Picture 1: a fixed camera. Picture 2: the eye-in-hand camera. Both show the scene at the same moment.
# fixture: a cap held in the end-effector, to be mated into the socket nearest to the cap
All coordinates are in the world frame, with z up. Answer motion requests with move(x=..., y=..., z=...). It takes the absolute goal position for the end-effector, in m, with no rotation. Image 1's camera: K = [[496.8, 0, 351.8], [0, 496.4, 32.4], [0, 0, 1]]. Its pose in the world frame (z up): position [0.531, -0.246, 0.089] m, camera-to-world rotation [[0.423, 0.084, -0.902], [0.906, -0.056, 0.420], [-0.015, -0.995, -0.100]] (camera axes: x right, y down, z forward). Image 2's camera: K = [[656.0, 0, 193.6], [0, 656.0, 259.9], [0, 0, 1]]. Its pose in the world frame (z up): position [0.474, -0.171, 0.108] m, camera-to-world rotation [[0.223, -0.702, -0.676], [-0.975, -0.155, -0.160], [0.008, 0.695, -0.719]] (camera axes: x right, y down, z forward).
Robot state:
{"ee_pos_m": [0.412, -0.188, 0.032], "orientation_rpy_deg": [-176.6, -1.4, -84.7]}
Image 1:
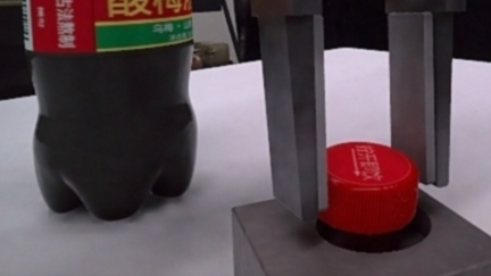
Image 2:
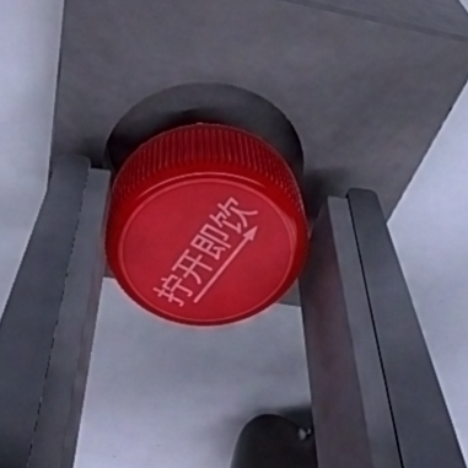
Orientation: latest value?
[-176.6, -1.4, -84.7]

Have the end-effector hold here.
move(x=0.412, y=-0.188, z=0.032)

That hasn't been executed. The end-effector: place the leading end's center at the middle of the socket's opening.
move(x=0.416, y=-0.187, z=0.028)
